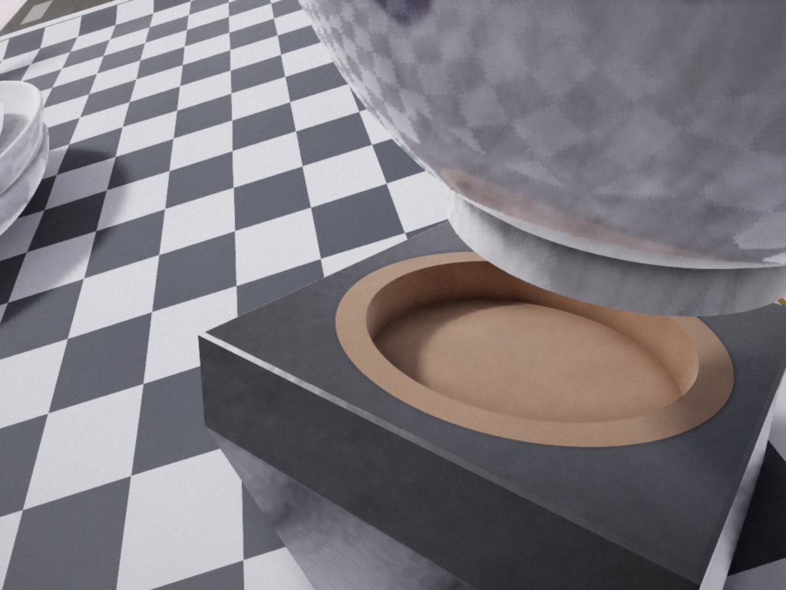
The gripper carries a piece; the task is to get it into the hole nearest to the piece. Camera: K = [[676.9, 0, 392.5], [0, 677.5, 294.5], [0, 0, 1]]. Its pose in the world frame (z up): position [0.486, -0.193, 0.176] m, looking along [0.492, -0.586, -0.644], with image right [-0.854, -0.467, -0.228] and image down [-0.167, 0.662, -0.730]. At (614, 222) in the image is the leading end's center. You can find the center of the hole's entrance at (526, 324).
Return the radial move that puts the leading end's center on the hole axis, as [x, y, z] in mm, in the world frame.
[17.1, -20.2, -5.9]
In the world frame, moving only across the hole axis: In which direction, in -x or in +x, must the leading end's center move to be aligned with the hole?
+x
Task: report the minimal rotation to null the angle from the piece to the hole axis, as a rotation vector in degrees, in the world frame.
[6, 3, 2]
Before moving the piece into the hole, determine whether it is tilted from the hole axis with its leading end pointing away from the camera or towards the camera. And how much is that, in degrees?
Away, 7°
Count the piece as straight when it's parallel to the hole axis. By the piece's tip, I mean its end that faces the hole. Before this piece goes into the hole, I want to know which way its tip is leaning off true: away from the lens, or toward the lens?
Away from the lens
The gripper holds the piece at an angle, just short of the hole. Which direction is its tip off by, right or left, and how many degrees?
Left, 2 degrees
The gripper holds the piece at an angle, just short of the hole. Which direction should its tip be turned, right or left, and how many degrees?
Right, 2 degrees
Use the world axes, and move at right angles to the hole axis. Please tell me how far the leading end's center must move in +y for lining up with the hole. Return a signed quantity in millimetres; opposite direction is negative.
-20.2
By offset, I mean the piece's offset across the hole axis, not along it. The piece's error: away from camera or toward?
Toward the camera.
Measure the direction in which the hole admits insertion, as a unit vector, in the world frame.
[0.11, 0.37, -0.92]
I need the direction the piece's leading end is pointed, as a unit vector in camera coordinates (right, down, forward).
[-0.06, 0.84, 0.54]
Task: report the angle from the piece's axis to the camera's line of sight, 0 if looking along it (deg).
66°
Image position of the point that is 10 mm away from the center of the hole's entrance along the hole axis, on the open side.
(534, 281)
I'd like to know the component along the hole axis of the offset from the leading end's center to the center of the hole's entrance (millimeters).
32.4 mm
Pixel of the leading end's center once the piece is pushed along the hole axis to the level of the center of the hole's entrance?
(576, 399)
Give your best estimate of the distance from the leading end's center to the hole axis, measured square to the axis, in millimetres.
27.1 mm
